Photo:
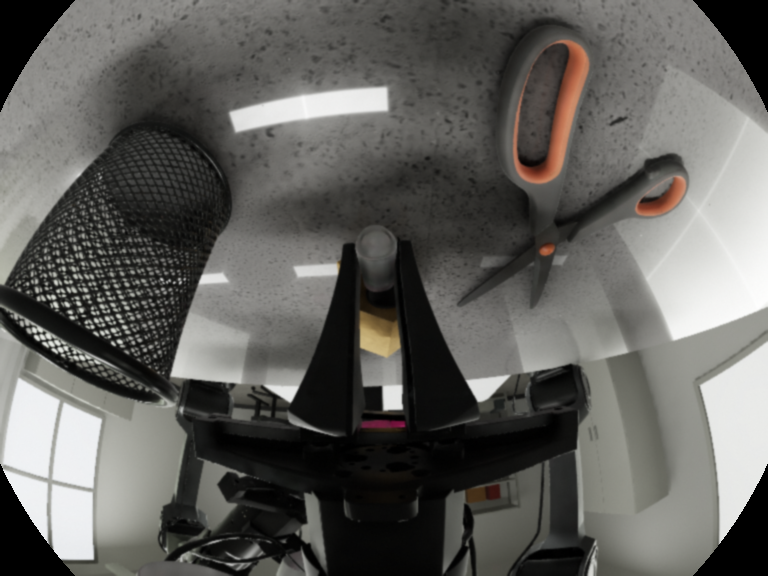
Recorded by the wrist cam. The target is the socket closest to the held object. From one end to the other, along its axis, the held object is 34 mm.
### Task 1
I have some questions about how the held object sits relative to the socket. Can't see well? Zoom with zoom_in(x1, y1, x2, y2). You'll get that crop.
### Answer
zoom_in(280, 170, 450, 340)
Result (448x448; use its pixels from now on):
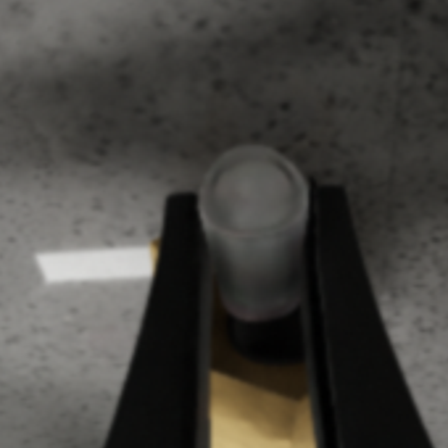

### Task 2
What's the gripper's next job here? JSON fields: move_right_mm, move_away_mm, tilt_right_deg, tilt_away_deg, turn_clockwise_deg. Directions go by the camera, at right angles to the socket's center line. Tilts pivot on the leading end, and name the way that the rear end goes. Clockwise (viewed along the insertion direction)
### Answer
{"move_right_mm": 4.3, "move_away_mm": -2.1, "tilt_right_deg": 3, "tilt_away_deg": 15, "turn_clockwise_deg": 0}
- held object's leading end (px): x=261, y=284
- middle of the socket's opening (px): x=281, y=320
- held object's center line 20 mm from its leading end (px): x=256, y=234
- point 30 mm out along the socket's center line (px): x=293, y=211
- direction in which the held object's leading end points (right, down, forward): [0.02, 0.36, 0.93]
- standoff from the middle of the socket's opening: 7.9 mm
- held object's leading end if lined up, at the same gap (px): x=284, y=295
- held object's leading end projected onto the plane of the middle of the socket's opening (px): x=259, y=309
